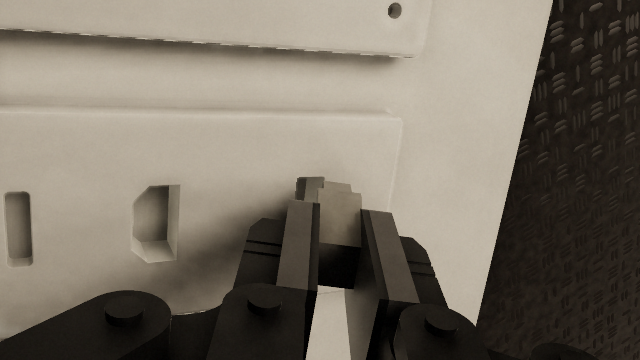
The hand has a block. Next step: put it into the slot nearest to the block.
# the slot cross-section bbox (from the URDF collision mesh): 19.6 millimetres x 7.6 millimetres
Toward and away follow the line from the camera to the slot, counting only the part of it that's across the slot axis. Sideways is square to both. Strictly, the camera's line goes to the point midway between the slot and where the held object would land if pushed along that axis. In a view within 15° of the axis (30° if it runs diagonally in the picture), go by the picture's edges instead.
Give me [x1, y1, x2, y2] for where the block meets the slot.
[240, 130, 450, 340]
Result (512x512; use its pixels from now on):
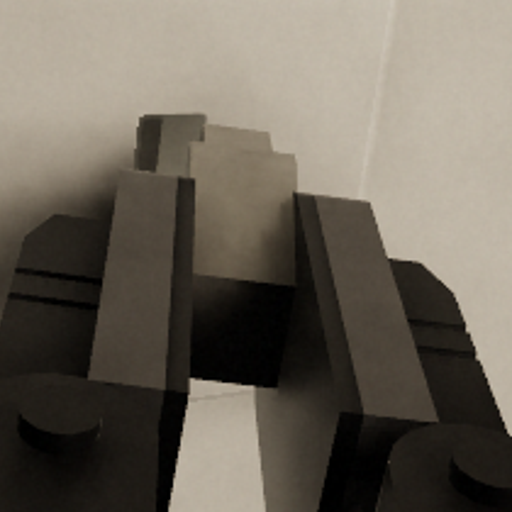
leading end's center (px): [222, 212]
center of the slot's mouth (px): [163, 203]
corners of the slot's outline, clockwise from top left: [139, 116], [207, 113], [185, 285], [120, 291]
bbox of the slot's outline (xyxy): [120, 113, 207, 291]
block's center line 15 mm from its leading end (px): [227, 277]
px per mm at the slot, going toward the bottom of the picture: 9.7
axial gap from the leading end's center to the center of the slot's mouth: 5.9 mm
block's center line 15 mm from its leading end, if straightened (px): [294, 276]
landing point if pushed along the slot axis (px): [196, 190]
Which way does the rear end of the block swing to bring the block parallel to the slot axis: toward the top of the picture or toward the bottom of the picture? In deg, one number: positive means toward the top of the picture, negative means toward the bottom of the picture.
16
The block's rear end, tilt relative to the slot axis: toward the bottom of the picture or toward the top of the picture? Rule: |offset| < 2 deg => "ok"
down
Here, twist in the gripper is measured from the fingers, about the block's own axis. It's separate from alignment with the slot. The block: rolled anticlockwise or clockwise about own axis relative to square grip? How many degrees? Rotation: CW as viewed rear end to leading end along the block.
0 deg
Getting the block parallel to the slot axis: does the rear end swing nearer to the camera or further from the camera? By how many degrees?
further, 19 deg
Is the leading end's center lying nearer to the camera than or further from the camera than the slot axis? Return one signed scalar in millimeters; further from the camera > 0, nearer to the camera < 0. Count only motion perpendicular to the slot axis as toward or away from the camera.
2.0
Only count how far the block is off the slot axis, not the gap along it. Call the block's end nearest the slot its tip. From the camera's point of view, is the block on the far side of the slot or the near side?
The far side
